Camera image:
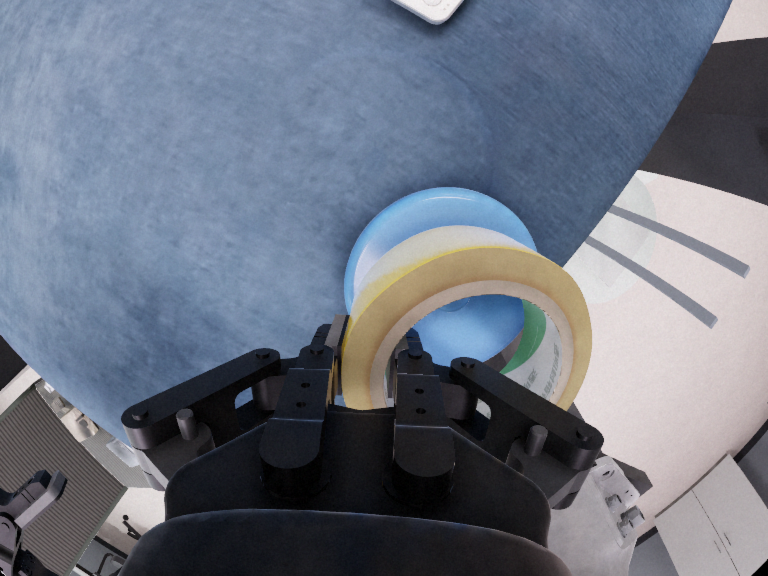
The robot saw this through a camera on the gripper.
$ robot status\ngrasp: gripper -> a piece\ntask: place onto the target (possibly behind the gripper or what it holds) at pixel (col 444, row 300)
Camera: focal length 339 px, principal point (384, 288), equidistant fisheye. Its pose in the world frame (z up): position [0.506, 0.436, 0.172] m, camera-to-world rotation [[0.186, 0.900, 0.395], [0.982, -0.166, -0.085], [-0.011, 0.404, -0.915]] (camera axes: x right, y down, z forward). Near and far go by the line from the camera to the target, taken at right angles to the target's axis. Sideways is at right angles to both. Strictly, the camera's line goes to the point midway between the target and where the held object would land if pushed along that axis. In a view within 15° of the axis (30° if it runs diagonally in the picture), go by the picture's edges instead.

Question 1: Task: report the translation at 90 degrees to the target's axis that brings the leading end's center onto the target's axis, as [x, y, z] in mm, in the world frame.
[-14.3, -3.2, 0.0]
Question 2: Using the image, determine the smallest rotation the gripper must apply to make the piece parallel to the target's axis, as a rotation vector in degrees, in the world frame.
[2, 4, 0]
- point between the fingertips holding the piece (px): (367, 340)
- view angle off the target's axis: 27 deg
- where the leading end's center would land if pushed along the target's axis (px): (452, 322)
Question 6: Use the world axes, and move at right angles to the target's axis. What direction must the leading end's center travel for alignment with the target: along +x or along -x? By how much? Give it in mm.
-x, 14 mm
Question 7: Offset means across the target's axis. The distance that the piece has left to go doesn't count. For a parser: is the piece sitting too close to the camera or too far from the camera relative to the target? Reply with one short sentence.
It is too far from the camera.
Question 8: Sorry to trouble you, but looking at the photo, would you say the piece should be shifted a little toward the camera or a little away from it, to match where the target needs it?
toward
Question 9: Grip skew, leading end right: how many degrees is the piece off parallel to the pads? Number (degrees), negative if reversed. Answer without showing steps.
0
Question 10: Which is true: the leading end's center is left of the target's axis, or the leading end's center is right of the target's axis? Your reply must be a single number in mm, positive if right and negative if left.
0
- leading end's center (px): (454, 328)
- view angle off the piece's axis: 30 deg
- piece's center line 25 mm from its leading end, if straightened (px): (464, 356)
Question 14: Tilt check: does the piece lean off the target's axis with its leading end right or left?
left
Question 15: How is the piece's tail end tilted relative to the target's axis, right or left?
right
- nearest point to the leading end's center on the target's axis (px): (446, 305)
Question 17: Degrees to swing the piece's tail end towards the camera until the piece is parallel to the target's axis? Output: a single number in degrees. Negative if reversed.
-3
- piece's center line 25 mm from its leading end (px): (465, 353)
